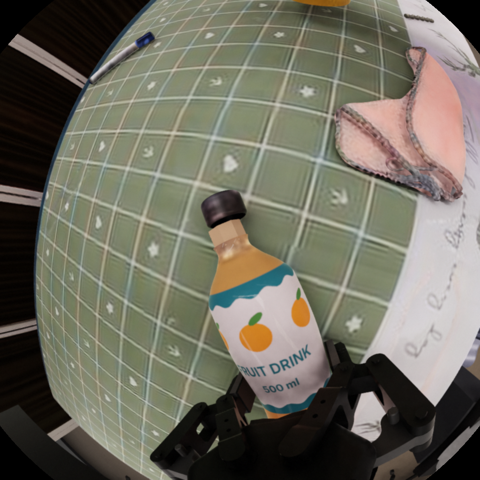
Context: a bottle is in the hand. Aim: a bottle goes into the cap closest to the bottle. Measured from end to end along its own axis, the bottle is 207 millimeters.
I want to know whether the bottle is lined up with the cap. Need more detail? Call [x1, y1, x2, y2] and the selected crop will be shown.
[150, 180, 290, 320]
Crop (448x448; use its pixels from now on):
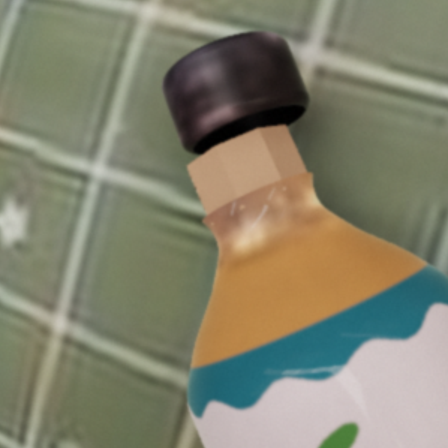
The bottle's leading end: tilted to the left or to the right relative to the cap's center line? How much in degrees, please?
left, 3 degrees
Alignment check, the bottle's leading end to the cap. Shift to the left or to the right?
right
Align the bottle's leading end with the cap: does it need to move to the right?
yes
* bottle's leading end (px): [236, 149]
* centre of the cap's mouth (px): [249, 130]
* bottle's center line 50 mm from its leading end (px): [328, 360]
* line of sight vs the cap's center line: 77 degrees
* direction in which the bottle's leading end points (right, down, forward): [-0.40, -0.91, 0.12]
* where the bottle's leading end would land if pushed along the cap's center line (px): [232, 138]
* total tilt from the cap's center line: 3 degrees
